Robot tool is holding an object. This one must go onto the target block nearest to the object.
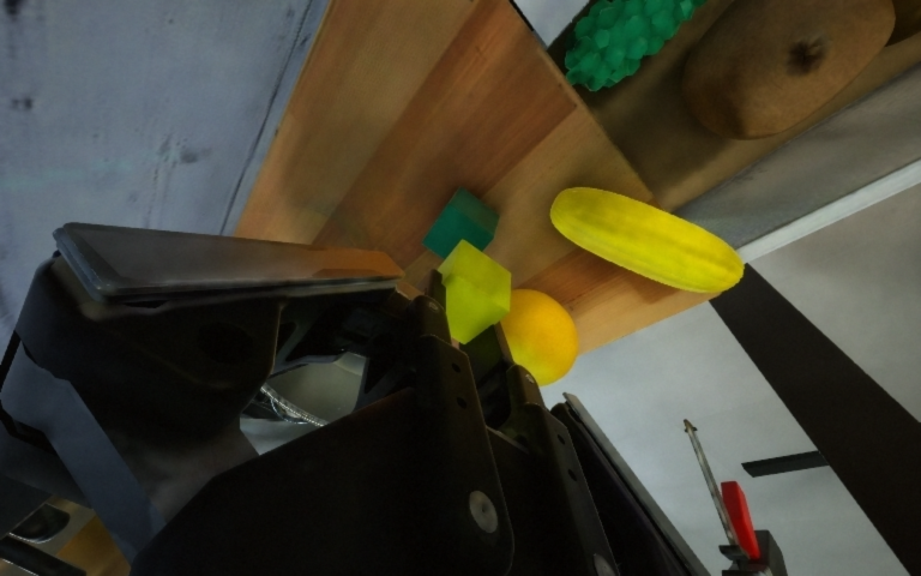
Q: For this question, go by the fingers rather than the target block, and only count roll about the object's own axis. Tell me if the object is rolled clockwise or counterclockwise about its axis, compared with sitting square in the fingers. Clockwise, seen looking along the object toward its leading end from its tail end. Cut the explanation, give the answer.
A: counterclockwise
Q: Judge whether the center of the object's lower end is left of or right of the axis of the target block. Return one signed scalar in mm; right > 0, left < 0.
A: 13.4
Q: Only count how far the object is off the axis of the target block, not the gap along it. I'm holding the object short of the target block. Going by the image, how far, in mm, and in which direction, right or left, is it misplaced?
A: 13.4 mm, right
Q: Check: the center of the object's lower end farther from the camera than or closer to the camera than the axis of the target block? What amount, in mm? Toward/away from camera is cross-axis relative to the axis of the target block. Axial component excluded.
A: farther, 4.0 mm
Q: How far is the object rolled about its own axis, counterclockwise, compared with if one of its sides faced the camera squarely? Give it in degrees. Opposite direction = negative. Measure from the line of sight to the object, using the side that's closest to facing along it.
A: -25
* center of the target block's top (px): (456, 241)
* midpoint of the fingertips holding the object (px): (455, 307)
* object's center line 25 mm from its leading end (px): (462, 307)
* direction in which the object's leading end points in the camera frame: [0.15, -0.58, 0.80]
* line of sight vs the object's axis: 34°
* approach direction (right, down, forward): [0.22, -0.58, 0.79]
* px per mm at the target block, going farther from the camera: 1.6
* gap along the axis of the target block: 18.2 mm
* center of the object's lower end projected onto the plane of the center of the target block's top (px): (476, 257)
